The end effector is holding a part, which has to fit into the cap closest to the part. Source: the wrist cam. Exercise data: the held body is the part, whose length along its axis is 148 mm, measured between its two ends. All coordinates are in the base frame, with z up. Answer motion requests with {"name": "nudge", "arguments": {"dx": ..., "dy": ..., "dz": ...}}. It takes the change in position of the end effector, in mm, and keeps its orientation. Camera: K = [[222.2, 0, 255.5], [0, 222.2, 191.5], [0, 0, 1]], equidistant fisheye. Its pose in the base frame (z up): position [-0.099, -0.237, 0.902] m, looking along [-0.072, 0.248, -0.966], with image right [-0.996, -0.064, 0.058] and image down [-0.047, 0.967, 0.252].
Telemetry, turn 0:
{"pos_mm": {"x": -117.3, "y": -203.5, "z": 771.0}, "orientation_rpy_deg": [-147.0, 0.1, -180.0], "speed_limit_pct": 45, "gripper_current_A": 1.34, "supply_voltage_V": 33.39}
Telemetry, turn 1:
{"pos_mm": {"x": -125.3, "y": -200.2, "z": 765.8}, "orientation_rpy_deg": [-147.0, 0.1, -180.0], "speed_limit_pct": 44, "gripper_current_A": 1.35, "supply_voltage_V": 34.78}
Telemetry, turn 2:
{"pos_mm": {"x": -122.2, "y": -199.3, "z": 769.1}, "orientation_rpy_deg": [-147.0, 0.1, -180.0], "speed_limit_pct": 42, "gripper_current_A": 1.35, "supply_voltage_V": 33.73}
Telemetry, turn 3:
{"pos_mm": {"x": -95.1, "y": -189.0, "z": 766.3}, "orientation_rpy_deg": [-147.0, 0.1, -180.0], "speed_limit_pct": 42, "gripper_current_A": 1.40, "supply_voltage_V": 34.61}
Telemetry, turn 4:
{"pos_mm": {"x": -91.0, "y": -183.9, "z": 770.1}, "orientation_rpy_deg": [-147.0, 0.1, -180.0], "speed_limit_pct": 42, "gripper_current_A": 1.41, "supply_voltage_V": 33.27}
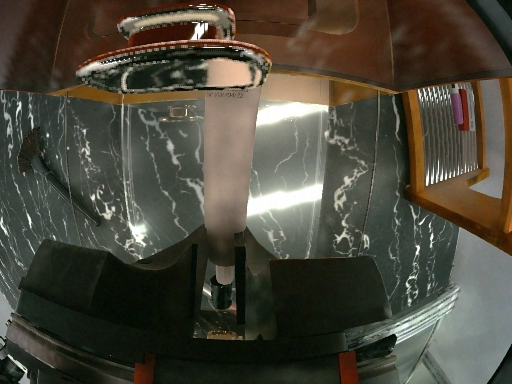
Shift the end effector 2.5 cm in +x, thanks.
{"name": "nudge", "arguments": {"dx": 25.0, "dy": 0.0, "dz": 0.0}}
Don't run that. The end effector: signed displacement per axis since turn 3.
{"x": 4.1, "y": 5.1, "z": 3.8}
